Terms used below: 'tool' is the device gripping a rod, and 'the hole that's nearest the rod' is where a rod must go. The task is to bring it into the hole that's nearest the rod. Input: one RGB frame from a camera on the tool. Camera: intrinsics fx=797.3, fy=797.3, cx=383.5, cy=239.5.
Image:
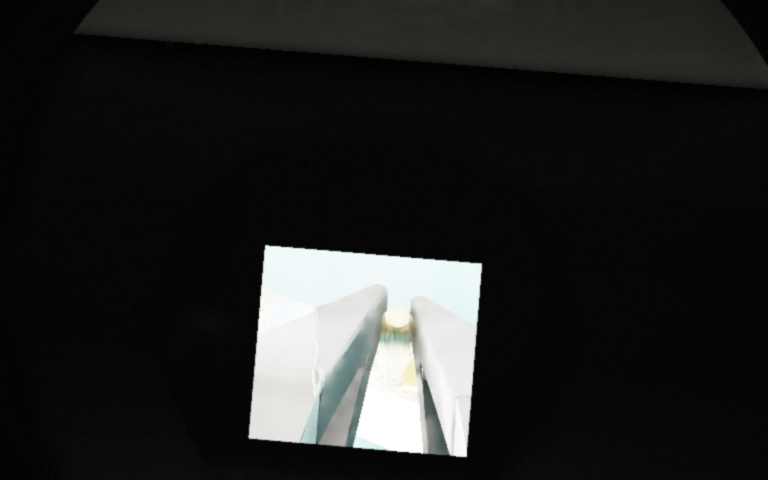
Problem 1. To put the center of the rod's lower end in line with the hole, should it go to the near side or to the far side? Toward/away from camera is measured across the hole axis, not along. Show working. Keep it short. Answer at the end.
Bottom at (393, 365), hole at (413, 372)
Gap along the axis ≈ 3.6 mm
Pushed straight in, it lands at (395, 371)
Its miss has a component of 6.6 px to the far side
Scale that way ≈ 3.37 px/mm
Offset = 6.6 / 3.37 = 2.0 mm
Answer: near side

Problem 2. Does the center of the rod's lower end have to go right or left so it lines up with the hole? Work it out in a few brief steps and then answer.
Bottom at (393, 365), hole at (413, 372)
Gap along the axis ≈ 3.6 mm
Pushed straight in, it lands at (395, 371)
Its miss has a component of 16.5 px left
Scale that way ≈ 3.74 px/mm
Offset = 16.5 / 3.74 = 4.4 mm
Answer: right

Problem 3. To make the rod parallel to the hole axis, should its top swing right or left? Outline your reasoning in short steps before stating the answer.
Bottom at (393, 365)
20 mm back along its center line: (396, 326)
If it were straight, that would be at (379, 329)
The difference has a component of 16.9 px right
At about 4.09 px/mm, that's 16.9 / 4.09 = 4.1 mm
Its top leans asin(4.1 / 20) = 12° that way, so its bottom points left
Answer: left
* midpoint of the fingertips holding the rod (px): (398, 307)
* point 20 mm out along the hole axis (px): (401, 337)
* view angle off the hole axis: 27 degrees
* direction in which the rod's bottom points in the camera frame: [-0.04, 0.60, 0.80]
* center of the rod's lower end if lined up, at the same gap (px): (411, 366)
